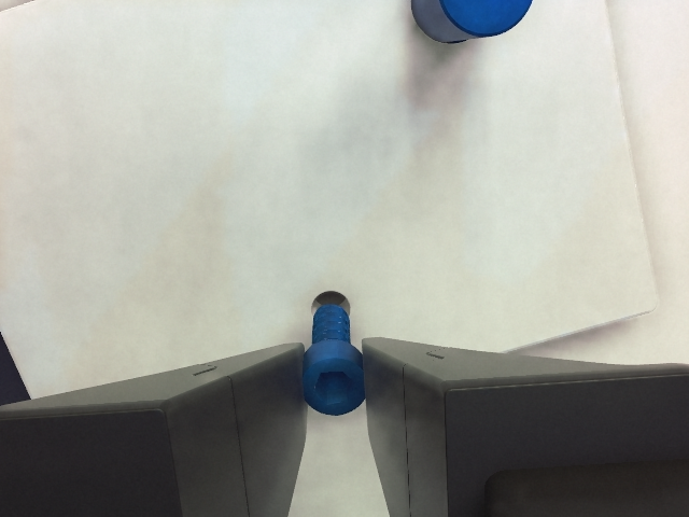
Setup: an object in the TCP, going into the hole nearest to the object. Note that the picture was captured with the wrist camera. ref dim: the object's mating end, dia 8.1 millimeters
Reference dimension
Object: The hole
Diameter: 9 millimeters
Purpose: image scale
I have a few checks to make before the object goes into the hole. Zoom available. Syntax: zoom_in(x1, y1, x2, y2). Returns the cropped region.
zoom_in(230, 240, 400, 410)
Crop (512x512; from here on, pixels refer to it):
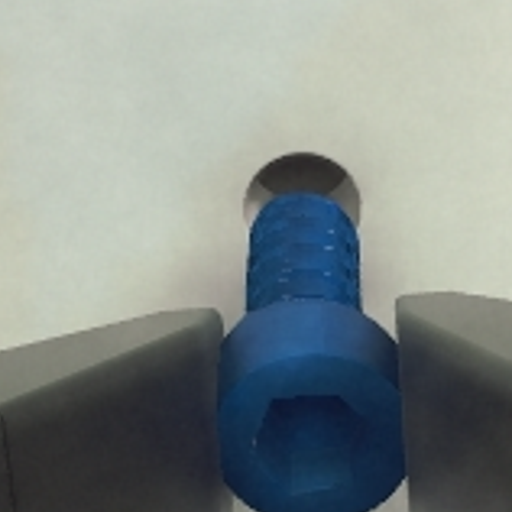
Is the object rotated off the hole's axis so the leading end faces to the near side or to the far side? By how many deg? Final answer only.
Near side, 5°
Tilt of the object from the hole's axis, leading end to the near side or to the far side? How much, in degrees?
Near side, 5°
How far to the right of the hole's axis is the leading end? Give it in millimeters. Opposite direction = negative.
0
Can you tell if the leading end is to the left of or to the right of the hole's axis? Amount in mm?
0 mm
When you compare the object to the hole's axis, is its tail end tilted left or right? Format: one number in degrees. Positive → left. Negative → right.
-1
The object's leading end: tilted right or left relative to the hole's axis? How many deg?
Left, 1°
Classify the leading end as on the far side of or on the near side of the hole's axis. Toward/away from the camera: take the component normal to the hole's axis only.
Near side
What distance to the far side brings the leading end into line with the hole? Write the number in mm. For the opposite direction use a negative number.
2
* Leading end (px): [304, 239]
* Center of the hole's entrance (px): [302, 209]
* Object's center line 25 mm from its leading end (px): [312, 420]
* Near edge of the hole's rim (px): [300, 154]
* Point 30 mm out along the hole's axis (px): [305, 373]
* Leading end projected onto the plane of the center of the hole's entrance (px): [302, 190]
